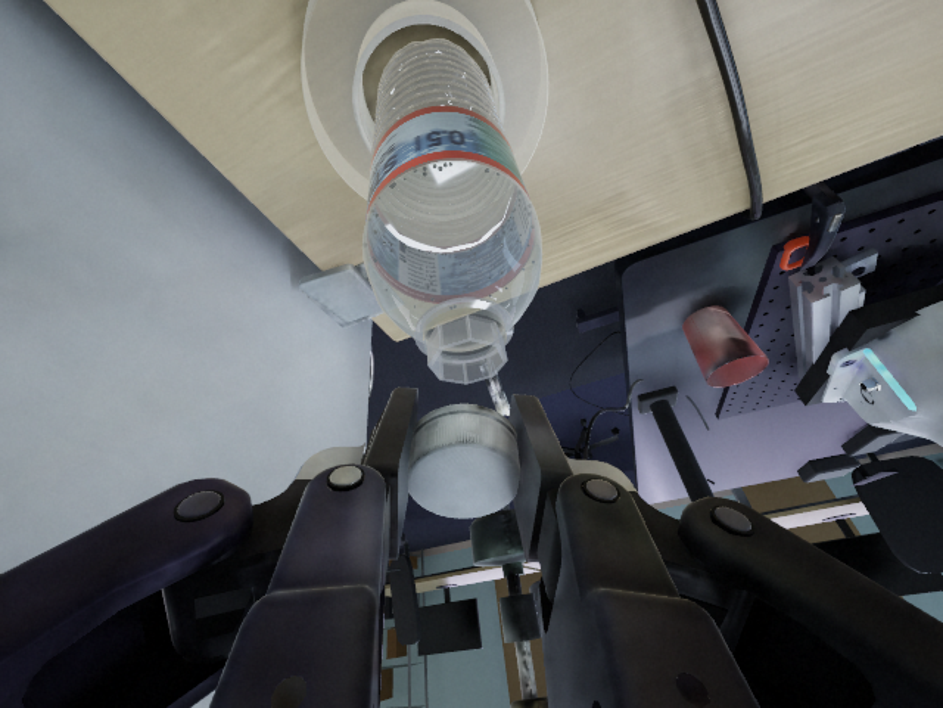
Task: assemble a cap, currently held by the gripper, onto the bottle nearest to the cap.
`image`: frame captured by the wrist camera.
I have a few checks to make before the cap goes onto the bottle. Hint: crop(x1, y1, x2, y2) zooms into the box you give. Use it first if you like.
crop(380, 300, 610, 530)
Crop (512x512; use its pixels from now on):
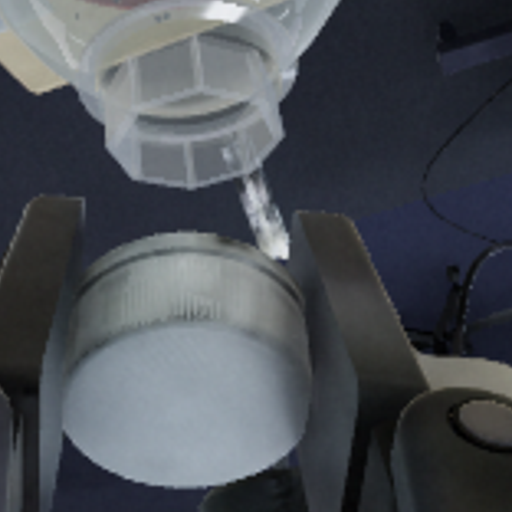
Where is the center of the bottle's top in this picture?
(196, 141)
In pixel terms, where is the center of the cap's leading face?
(186, 326)
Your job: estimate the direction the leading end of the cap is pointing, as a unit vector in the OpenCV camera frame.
[-0.02, -0.53, 0.85]
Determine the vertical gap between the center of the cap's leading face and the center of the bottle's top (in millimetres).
23.9
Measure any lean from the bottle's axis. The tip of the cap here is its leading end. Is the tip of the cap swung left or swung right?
It's swung right.
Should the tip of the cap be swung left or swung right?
It should be swung left.
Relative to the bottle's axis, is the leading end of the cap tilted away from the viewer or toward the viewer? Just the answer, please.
Away
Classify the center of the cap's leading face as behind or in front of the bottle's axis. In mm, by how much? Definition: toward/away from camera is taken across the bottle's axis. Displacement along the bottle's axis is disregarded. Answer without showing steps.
2.8 mm behind
